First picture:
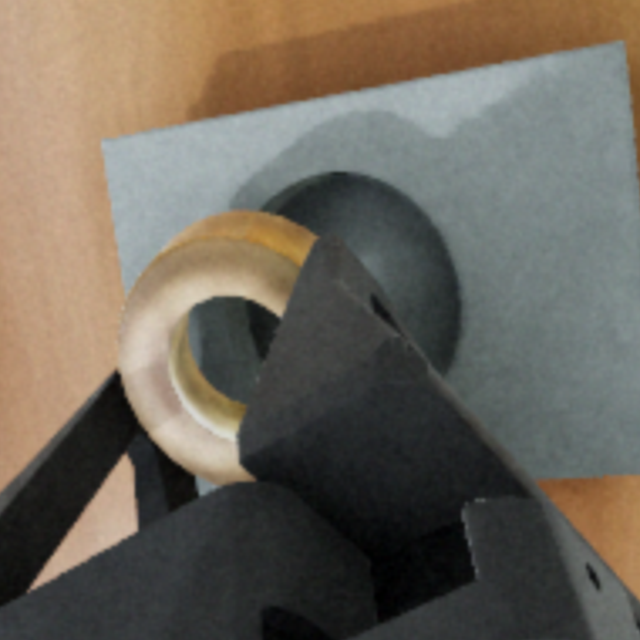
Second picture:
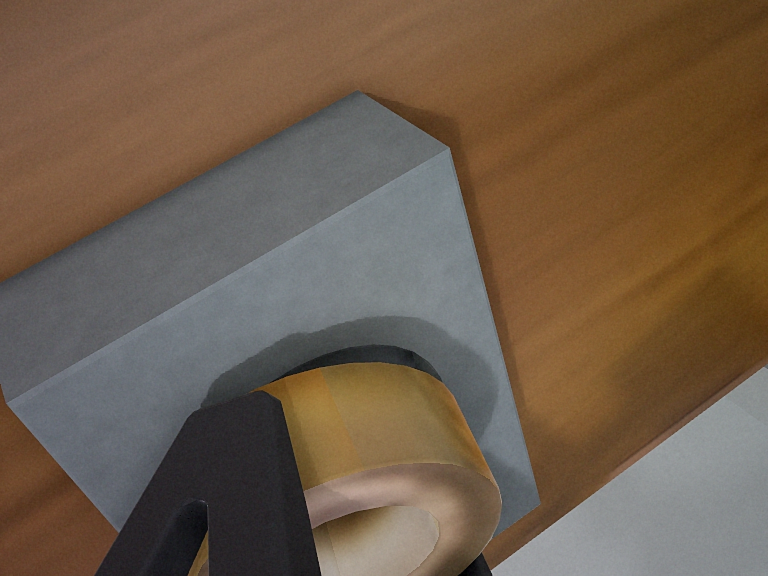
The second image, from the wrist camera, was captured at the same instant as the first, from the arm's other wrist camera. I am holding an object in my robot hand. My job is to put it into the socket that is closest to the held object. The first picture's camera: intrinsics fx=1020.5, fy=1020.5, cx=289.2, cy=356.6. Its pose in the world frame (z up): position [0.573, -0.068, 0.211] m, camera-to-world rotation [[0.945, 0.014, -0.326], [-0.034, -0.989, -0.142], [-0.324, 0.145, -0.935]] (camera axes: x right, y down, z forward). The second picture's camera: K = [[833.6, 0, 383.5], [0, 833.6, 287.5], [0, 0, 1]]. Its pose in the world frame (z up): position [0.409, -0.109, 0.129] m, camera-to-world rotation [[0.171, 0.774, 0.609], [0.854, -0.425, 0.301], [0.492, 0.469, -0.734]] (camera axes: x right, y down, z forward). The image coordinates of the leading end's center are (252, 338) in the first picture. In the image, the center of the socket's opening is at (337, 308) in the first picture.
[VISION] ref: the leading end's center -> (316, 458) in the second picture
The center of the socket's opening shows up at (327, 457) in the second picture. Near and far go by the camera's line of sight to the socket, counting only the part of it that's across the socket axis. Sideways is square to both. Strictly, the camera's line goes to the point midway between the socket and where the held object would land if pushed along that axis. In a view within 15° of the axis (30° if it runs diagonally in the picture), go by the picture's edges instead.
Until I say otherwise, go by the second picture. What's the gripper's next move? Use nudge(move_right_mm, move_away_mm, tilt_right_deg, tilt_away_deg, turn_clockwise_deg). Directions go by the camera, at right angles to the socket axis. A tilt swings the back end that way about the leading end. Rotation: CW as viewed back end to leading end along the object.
nudge(1.7, 13.6, 15, -5, 0)
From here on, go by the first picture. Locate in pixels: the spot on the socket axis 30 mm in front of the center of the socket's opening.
(284, 327)
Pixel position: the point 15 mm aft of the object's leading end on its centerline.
(233, 370)
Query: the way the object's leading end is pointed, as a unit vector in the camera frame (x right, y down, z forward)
[0.18, -0.37, 0.91]
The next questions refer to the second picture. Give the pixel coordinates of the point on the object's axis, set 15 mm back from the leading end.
(341, 542)
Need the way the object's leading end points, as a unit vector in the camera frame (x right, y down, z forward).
[-0.30, -0.65, 0.70]
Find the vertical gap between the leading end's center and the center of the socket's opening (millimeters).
10.7 mm
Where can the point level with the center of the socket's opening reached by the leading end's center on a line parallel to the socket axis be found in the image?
(288, 418)
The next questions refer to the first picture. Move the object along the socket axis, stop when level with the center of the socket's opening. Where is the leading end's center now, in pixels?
(272, 331)
